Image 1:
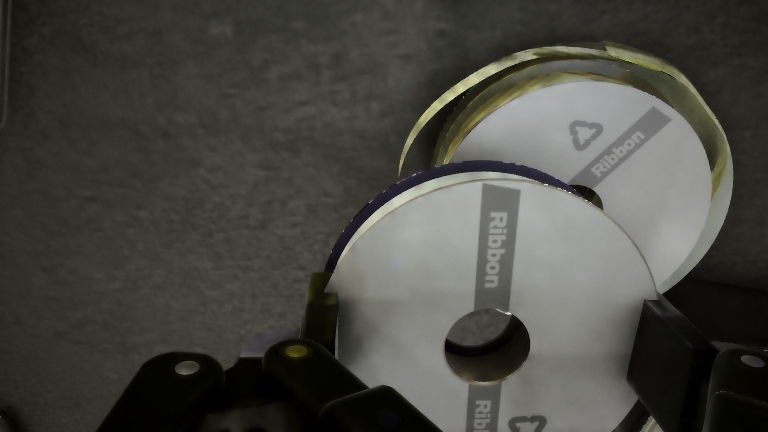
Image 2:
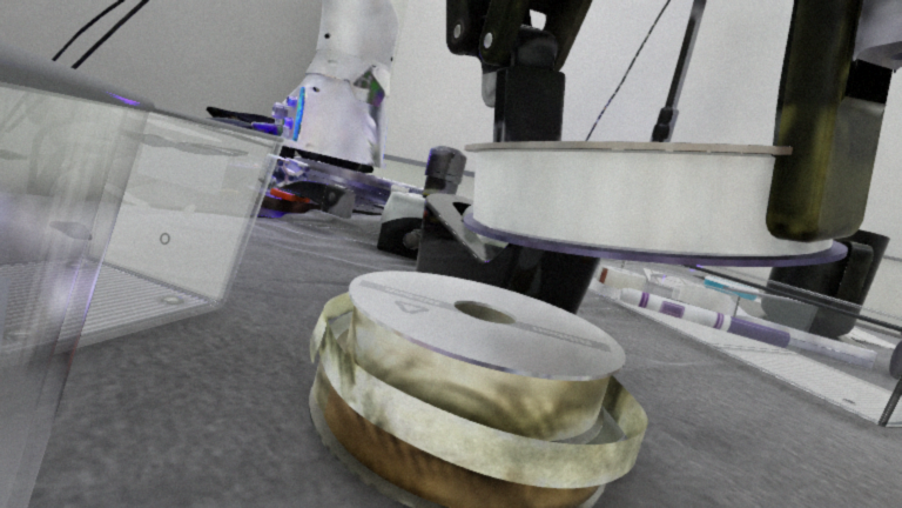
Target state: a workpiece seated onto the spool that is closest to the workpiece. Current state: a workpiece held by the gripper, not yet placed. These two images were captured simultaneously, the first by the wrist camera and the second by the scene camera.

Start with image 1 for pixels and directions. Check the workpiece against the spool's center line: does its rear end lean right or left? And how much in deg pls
Right, 7.5 deg
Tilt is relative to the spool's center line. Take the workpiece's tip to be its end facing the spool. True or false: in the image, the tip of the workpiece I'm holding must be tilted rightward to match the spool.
True
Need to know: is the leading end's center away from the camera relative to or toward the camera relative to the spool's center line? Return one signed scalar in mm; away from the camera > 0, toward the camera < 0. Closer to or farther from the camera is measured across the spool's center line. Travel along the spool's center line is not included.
0
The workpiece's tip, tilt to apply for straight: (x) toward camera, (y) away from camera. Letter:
x
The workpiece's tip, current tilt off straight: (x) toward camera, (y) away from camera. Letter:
y
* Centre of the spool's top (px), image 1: (570, 214)
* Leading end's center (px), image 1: (472, 310)
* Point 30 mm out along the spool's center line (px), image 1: (595, 269)
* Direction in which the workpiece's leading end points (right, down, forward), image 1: [-0.04, -0.32, 0.95]
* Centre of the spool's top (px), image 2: (485, 311)
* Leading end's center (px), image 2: (628, 230)
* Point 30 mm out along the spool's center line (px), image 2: (510, 214)
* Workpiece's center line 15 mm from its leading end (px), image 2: (635, 169)
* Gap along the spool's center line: 34 mm
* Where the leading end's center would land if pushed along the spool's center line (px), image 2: (591, 355)
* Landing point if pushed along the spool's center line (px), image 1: (463, 244)
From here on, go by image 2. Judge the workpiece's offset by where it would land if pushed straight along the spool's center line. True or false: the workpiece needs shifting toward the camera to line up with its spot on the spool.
False
